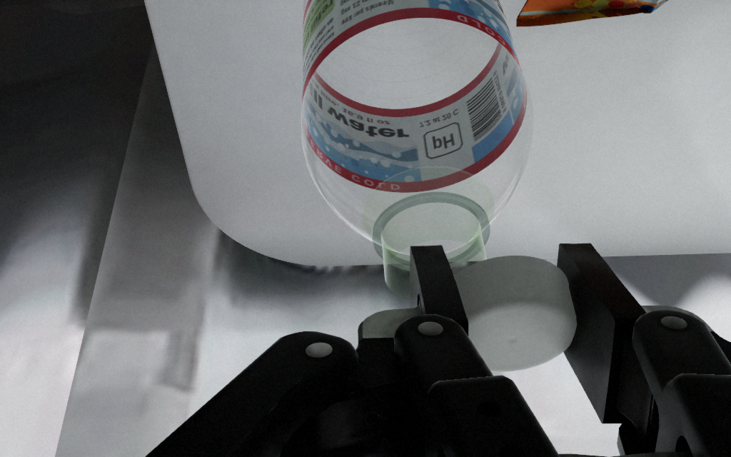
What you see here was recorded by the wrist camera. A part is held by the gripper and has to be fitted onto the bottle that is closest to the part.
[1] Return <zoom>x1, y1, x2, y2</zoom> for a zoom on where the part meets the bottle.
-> <zoom>330, 30, 690, 390</zoom>
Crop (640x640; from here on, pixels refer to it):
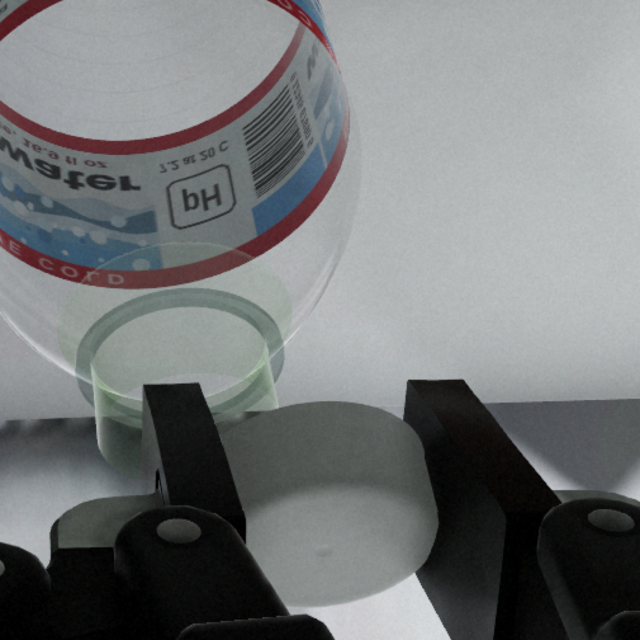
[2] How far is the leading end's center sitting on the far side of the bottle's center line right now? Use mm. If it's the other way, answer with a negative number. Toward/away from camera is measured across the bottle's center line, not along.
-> -3.3
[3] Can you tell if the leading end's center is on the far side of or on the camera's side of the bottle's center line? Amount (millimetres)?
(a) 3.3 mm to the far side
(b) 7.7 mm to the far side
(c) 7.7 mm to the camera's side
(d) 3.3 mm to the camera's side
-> d
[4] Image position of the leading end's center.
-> [309, 473]
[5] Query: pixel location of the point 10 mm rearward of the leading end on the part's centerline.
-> [322, 543]
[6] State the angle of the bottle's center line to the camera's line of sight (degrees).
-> 50°
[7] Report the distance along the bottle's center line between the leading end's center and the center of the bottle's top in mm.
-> 22.4 mm
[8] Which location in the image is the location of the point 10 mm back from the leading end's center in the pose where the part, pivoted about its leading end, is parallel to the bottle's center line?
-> [323, 543]
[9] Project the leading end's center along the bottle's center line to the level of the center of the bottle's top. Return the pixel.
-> [281, 335]
